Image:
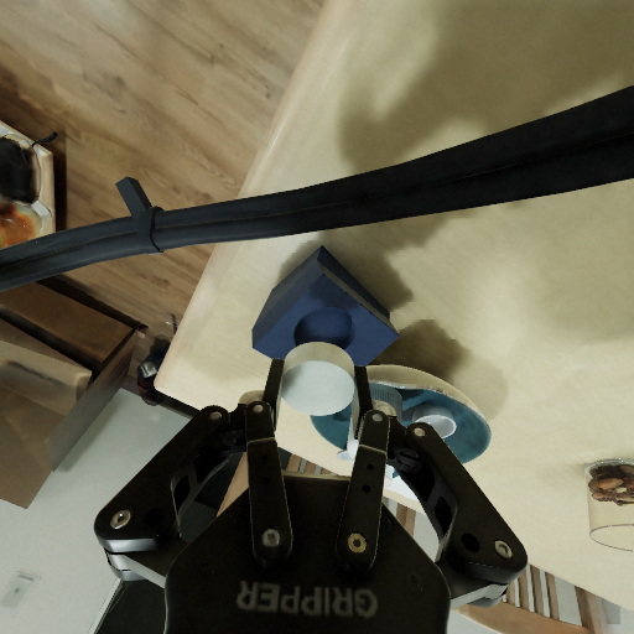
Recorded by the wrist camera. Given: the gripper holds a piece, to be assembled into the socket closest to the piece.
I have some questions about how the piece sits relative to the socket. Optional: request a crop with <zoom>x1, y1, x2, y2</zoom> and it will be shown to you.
<zoom>190, 250, 380, 440</zoom>
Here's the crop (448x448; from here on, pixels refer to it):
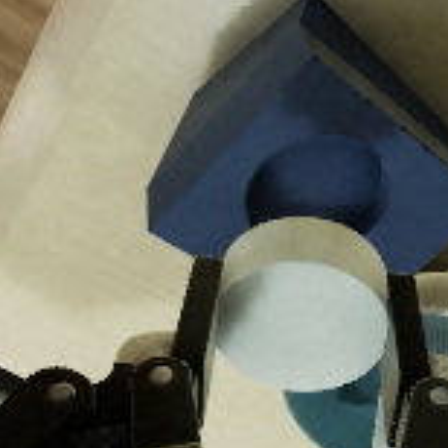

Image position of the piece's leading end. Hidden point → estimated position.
[302, 284]

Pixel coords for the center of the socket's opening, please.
[318, 198]

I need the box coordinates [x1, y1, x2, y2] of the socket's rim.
[244, 134, 390, 256]

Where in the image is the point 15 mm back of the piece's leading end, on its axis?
[300, 326]

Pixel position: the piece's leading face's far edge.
[321, 343]

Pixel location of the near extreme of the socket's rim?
[301, 138]

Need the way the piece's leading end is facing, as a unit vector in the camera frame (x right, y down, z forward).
[0.04, -0.54, 0.84]

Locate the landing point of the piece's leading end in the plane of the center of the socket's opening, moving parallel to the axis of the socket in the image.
[280, 203]

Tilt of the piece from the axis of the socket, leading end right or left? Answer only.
right

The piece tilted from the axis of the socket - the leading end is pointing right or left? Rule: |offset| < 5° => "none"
right

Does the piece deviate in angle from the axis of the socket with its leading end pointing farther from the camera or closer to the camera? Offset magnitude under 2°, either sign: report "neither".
farther
